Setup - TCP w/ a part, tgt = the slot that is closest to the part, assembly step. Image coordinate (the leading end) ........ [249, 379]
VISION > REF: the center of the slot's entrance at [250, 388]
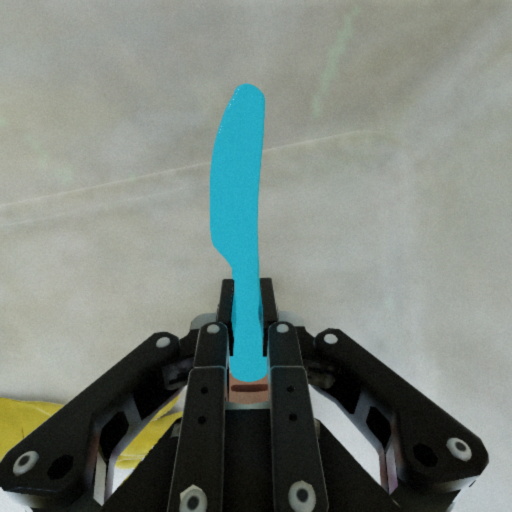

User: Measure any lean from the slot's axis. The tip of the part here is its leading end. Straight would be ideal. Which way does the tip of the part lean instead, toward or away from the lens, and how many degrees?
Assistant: Away from the lens, 14°
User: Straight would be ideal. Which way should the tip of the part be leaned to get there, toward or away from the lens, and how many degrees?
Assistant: Toward the lens, 14°
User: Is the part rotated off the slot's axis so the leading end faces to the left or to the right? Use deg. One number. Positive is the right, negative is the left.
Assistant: 0
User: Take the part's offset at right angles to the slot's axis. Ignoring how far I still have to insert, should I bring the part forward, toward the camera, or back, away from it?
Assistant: I should bring it forward.
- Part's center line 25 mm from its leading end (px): [248, 354]
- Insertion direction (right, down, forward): [0.02, 0.96, 0.28]
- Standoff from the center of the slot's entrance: 4.7 mm
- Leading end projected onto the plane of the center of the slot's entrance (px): [249, 385]
